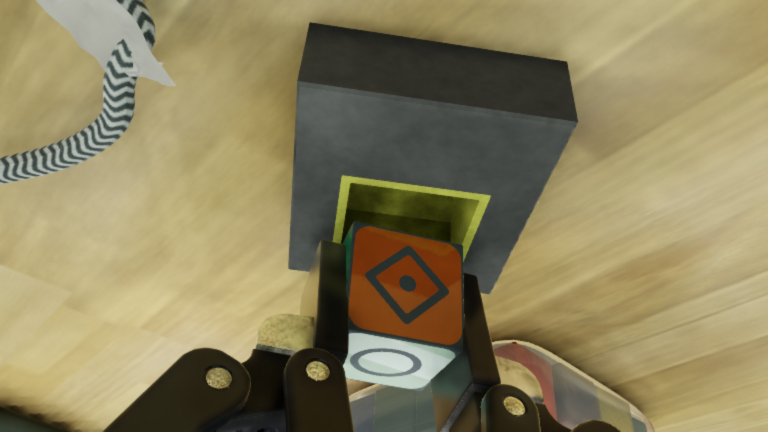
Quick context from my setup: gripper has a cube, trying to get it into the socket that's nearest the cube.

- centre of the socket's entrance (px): [404, 230]
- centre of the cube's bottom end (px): [391, 260]
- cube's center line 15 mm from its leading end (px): [388, 310]
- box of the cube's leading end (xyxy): [326, 220, 463, 294]
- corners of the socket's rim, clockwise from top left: [350, 182], [479, 200], [451, 271], [338, 257]
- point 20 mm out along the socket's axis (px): [401, 295]
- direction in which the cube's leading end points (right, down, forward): [0.05, -0.82, 0.57]
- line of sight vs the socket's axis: 53°
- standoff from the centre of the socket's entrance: 3.9 mm
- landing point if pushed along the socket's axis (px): [392, 248]
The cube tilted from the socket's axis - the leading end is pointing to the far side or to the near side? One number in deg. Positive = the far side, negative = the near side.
-3
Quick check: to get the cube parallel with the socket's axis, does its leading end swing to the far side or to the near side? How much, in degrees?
3° to the far side
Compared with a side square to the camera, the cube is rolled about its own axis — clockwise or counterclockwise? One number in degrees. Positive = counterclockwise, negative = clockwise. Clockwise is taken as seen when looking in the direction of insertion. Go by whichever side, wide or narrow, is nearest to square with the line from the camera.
-17
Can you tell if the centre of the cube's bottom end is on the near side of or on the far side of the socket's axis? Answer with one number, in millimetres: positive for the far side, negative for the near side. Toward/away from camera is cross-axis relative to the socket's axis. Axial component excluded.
8.5
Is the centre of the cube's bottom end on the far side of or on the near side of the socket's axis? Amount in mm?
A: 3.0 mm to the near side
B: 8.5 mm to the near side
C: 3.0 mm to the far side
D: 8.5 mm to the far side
D
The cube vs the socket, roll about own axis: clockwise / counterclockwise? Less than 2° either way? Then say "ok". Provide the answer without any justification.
clockwise
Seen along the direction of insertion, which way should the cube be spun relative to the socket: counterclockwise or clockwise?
It should be spun counterclockwise.
